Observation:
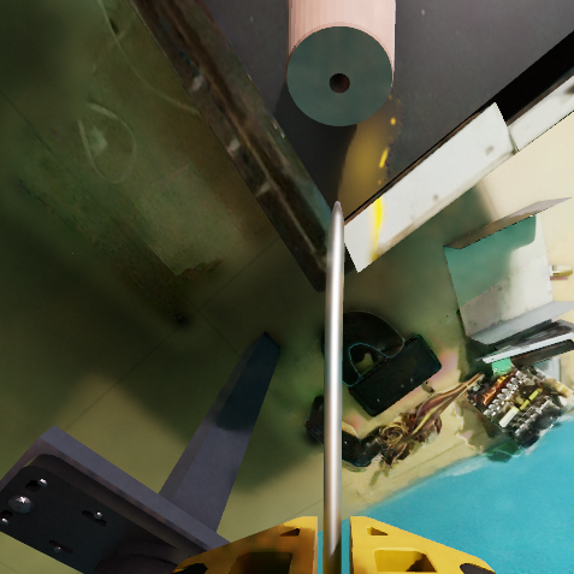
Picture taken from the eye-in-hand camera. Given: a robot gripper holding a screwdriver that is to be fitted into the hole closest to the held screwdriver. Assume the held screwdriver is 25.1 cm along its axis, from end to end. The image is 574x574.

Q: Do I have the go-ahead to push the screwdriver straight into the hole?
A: No. Tilt the screwdriver's tail end 8° away from the camera, pivoting on its leading end. Then push it straight in.

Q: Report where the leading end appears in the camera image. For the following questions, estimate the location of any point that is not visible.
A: [337, 203]

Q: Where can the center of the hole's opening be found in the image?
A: [339, 83]

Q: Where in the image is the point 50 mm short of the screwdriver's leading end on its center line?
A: [335, 374]

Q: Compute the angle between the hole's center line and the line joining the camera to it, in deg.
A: 48°

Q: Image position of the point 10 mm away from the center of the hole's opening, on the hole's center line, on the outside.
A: [338, 120]

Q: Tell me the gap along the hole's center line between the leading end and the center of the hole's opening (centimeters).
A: 3.26 cm

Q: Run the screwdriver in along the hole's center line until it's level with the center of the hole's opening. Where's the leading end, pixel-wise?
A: [339, 83]

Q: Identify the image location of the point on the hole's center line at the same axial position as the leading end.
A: [337, 202]

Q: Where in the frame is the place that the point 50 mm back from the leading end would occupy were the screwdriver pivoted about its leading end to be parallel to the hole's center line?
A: [334, 378]
